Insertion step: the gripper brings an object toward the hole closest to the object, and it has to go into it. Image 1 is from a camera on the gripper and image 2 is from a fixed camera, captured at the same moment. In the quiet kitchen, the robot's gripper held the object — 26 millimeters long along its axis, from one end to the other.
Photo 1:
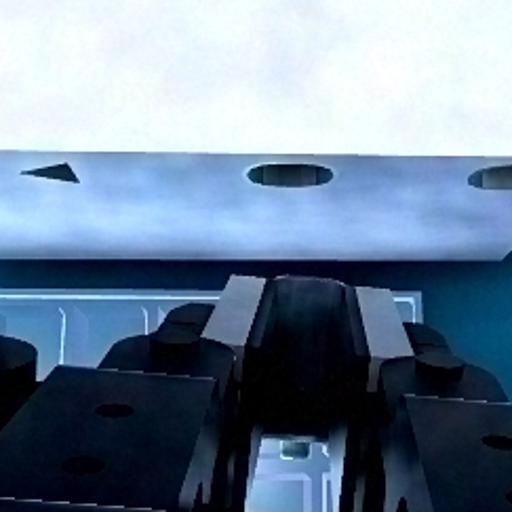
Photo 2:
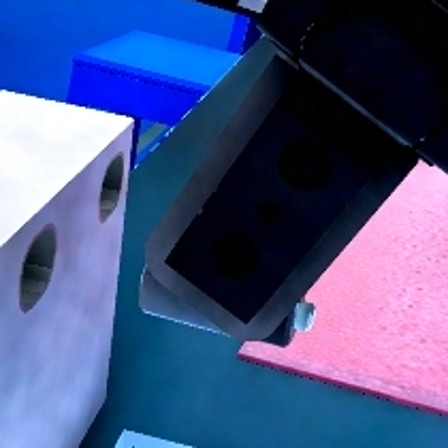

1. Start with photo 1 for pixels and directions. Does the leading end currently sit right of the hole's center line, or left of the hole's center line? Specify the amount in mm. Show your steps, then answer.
Leading end at [309, 283], hole at [290, 175]
Gap along the axis ≈ 17.7 mm
Pushed straight in, it lands at [309, 172]
Its miss has a component of 18.6 px right
Scale that way ≈ 6.33 px/mm
Offset = 18.6 / 6.33 = 2.9 mm
Final answer: right, 2.9 mm
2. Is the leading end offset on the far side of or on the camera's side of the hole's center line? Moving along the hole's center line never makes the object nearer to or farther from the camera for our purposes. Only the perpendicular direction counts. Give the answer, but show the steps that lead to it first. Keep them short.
Photo 1: leading end at [309, 283], hole at [290, 175]
Photo 2: leading end at [152, 275], hole at [38, 267]
Let g be the gap along the axis, d the offset away from photo 1's camera, and s the offset to the right in photo 1
s ≈ 2.9 mm
In photo 1 it looks 16.4 mm out along the axis: 0.95 g + 0.31 d = 16.4
In photo 2 it looks -2.8 mm across the axis (down is positive): 0.85 d - 0.53 s = -2.8
Solving: g = 17.7 mm, d = -1.5 mm
Final answer: camera's side
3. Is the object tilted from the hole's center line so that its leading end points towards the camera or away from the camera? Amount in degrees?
away, 1°
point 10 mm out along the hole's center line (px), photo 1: [290, 236]
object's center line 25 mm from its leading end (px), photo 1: [294, 449]
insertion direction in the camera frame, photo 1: [-0.02, -0.97, 0.24]
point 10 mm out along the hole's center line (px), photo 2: [98, 281]
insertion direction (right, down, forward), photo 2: [-0.97, -0.22, 0.09]
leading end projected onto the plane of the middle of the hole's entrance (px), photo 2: [46, 251]
